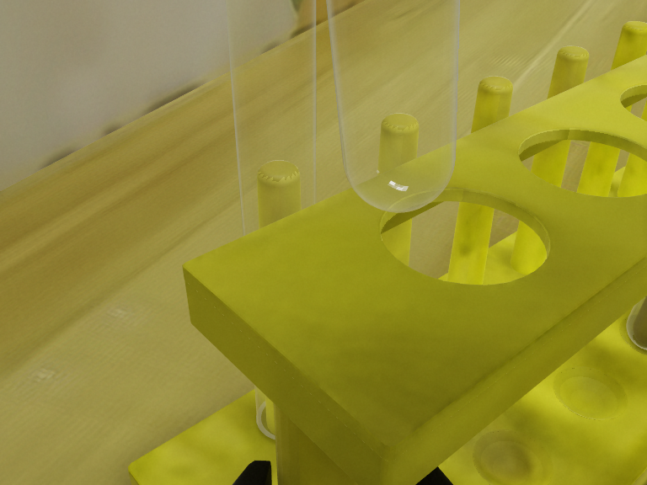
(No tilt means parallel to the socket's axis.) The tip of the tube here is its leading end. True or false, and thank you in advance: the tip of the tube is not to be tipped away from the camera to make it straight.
True

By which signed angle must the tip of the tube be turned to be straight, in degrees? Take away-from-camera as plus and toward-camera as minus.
-7°

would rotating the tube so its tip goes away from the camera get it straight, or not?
no

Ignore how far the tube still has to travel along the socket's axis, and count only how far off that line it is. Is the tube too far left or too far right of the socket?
left

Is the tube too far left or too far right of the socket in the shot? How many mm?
Left, 9 mm

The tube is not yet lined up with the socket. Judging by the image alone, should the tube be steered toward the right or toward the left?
Toward the right

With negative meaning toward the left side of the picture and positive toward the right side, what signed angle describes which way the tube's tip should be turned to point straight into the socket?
-5°

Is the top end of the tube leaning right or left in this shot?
Left.
